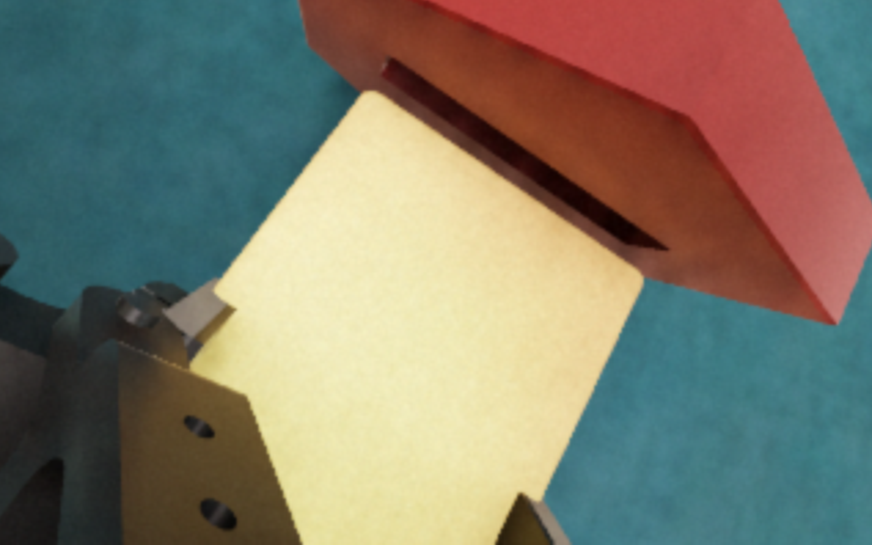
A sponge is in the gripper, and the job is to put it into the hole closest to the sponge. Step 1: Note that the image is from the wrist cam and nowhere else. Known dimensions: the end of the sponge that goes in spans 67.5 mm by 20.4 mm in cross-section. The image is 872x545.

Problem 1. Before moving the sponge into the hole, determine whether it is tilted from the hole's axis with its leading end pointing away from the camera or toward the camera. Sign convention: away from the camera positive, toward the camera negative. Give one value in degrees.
7
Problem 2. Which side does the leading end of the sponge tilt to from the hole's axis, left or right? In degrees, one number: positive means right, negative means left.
-2
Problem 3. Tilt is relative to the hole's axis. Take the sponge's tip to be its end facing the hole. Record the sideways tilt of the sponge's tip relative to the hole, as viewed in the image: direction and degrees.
Left, 2°
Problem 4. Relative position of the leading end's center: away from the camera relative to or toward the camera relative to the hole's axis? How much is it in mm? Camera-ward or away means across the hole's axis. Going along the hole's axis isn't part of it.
Unclear from this view: somewhere between 0 mm and 12 mm away. A closer look or another angle would help.
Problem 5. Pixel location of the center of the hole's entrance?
(519, 159)
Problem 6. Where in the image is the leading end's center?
(498, 188)
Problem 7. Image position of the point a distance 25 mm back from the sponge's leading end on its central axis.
(435, 296)
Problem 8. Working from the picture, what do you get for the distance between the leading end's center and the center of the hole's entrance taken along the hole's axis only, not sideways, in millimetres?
7
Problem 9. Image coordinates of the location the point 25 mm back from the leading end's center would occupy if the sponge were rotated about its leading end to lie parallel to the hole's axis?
(432, 294)
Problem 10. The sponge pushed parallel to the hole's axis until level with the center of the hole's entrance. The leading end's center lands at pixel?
(516, 159)
